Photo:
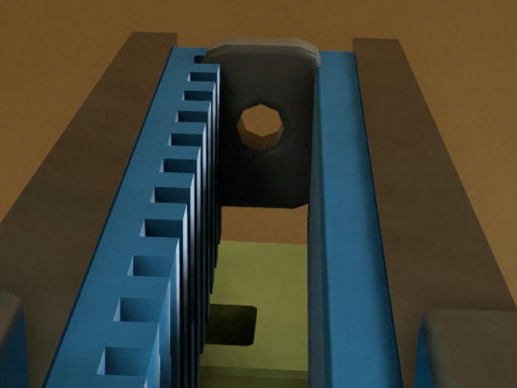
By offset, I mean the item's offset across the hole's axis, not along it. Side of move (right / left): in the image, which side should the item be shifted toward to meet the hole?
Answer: Left
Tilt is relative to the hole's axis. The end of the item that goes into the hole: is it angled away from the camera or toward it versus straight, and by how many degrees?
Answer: Toward the camera, 3°
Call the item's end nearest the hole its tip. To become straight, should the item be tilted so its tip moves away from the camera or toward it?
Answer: It should be tilted so its tip moves away from the camera.
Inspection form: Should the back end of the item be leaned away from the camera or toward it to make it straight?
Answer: The back end should be leaned 3° toward the camera.
